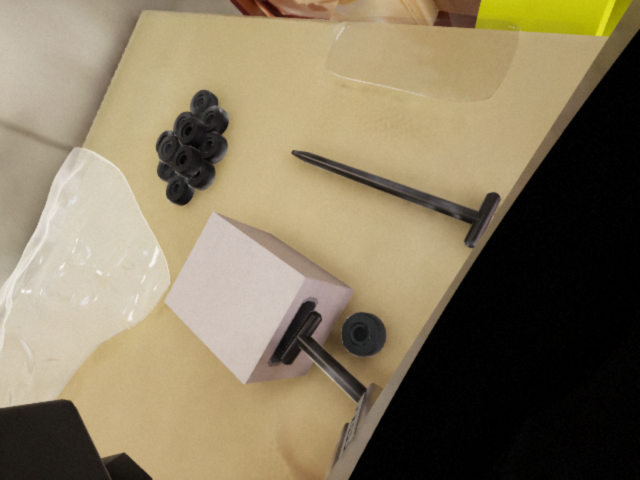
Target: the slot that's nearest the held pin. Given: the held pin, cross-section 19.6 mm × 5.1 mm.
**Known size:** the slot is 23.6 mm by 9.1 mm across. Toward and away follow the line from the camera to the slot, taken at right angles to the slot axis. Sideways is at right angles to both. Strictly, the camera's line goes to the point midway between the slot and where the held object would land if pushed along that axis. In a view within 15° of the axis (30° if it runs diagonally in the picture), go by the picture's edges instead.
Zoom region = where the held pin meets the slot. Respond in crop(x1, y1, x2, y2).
crop(270, 240, 430, 400)
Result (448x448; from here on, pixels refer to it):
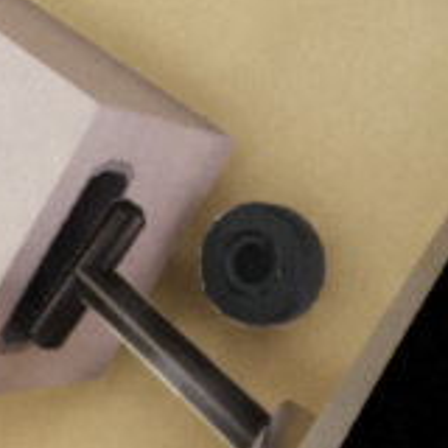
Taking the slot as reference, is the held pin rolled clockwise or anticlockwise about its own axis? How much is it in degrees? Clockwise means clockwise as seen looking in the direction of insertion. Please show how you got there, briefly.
Across its leading end, its midline runs from [27, 331] to [122, 192]
Matched to the slot, that would run from [33, 332] to [117, 191]
So it's rolled about 6° clockwise
Answer: clockwise, 6°
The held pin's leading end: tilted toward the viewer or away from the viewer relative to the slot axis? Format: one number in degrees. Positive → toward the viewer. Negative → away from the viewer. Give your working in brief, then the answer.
Leading end at [74, 262]
20 mm back along its center line: [190, 372]
If it were straight, that would be at [203, 369]
The difference has a component of 6.7 px toward the viewer
At about 3.16 px/mm, that's 6.7 / 3.16 = 2.1 mm
Its rear end leans asin(2.1 / 20) = 6° that way, so its leading end points away from the viewer
Answer: -6
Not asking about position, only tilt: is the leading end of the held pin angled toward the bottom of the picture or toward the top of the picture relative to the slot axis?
up
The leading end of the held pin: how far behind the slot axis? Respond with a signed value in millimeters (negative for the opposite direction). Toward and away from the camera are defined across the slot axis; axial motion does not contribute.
0.3
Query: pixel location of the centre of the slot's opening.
[65, 257]
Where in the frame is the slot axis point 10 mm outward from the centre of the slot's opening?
[126, 308]
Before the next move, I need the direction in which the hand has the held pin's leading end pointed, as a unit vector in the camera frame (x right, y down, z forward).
[-0.65, -0.44, 0.63]
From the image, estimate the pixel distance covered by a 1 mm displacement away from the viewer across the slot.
4.0
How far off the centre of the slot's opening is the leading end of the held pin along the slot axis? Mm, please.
1.1 mm
